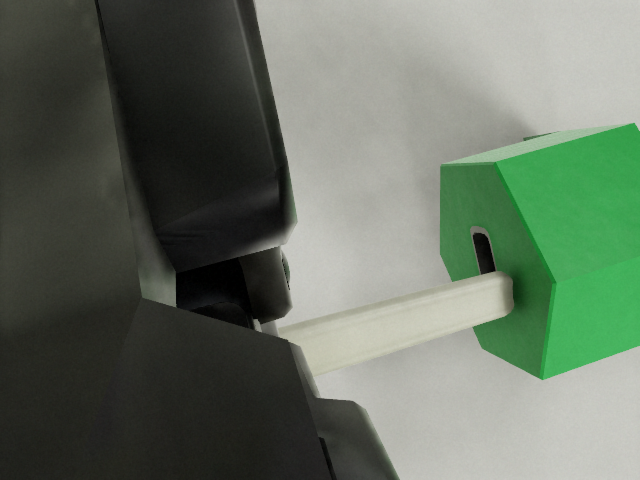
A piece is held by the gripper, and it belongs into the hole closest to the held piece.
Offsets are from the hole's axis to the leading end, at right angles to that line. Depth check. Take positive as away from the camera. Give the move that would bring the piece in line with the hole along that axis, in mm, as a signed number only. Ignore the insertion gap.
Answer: +9.2
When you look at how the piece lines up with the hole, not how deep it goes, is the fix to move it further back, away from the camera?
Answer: Yes
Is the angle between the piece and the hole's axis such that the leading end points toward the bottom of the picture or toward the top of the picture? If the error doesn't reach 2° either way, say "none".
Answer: none
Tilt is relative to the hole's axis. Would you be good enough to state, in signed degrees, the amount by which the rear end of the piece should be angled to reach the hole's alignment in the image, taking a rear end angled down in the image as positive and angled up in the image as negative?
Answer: +2°
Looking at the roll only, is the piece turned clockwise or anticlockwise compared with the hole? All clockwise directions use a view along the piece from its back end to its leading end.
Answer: Clockwise
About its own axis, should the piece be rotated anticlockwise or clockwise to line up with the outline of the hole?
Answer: Anticlockwise
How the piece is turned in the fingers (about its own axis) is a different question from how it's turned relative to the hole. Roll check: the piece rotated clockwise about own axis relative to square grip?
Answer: Yes
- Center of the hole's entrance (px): (486, 266)
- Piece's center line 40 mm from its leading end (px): (337, 341)
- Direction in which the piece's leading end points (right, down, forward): [0.95, -0.25, 0.20]
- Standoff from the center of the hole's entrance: 0.6 mm
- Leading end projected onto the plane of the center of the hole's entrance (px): (513, 290)
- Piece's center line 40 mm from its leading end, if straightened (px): (338, 346)
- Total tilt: 2°
